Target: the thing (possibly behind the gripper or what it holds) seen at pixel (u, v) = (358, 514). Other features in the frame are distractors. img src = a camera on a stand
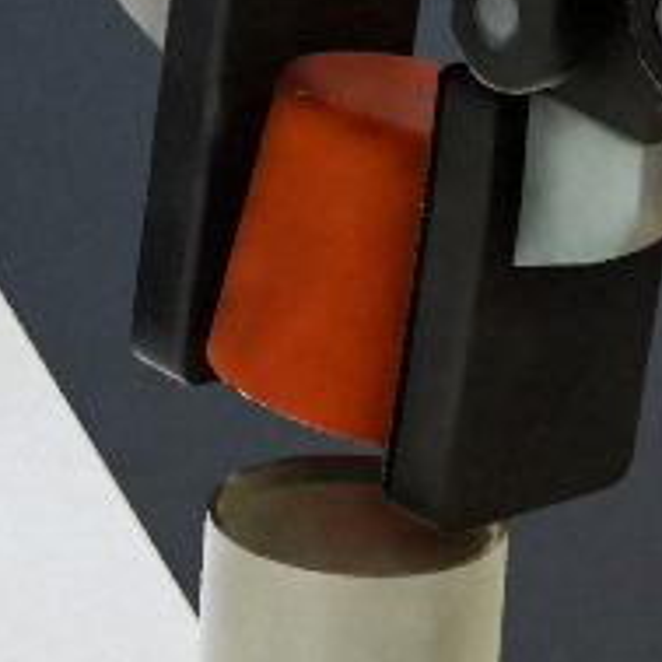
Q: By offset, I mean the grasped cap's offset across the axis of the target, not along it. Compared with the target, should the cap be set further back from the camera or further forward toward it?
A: Further forward
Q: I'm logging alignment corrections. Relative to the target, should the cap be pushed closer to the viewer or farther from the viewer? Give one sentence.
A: It should be pushed closer to the viewer.
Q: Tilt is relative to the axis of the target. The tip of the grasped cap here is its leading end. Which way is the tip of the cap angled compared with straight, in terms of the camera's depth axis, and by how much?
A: Toward the camera, 7°
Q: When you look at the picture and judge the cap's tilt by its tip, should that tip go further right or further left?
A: The tip should go further right.
